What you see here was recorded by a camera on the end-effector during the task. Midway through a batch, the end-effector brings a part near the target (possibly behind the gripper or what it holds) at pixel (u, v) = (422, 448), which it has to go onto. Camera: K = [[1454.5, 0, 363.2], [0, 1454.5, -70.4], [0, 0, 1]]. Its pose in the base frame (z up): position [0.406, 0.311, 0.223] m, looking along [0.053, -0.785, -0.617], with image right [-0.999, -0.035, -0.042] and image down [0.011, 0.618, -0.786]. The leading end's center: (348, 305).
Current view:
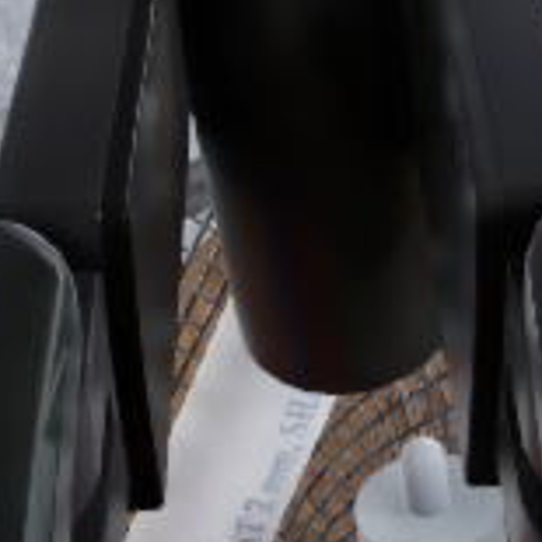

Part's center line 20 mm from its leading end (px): (314, 124)
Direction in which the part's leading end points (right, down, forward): [0.13, 0.83, 0.55]
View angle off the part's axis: 43°
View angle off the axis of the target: 32°
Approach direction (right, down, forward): [0.04, 0.79, 0.62]
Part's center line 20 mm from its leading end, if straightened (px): (336, 138)
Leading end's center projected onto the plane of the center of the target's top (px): (360, 463)

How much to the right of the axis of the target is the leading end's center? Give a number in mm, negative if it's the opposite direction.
-5.9

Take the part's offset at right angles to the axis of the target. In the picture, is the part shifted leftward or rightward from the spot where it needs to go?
It's shifted leftward.

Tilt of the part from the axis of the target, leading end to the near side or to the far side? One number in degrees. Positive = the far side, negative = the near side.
-5

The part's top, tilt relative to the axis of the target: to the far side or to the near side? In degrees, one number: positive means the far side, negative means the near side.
5

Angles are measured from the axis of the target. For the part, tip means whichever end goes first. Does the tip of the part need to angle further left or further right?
Further left

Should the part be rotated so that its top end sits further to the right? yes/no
yes

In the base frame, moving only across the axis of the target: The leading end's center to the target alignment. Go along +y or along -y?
-y

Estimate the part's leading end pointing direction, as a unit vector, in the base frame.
[-0.09, 0.08, -0.99]

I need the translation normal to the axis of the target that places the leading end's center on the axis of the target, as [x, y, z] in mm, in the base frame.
[-5.8, -1.6, 0.0]

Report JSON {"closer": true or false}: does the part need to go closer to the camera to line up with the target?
{"closer": false}

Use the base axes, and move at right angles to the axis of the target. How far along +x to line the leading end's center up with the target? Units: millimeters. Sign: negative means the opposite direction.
-5.8

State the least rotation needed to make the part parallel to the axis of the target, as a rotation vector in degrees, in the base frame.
[-4, -5, 0]
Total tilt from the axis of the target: 7°
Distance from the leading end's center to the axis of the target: 6.0 mm
